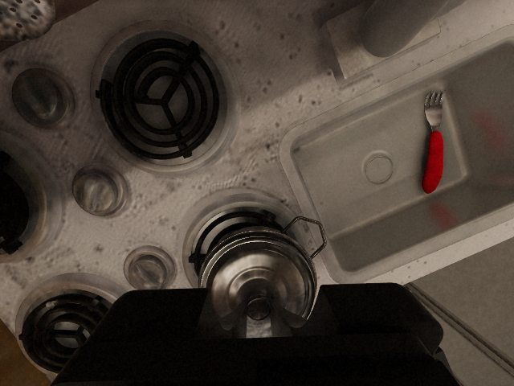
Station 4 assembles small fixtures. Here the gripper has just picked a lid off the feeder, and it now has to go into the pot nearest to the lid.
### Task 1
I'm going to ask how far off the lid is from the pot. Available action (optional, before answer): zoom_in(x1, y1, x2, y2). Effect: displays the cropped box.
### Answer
zoom_in(190, 170, 400, 380)
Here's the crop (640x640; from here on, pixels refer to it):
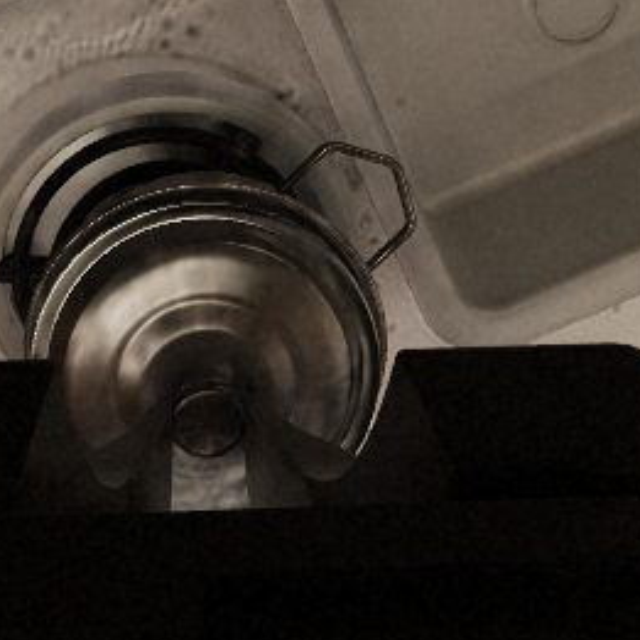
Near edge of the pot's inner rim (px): (200, 188)
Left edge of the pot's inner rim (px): (31, 363)
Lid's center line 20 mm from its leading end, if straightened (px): (208, 428)

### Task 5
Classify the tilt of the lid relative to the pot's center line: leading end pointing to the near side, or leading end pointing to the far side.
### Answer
Far side

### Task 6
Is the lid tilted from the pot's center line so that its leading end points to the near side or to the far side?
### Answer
Far side
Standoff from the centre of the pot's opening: 7.4 mm
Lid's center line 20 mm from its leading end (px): (207, 420)
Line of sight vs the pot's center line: 35.1°
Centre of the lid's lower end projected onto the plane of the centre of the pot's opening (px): (205, 352)
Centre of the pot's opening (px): (206, 355)
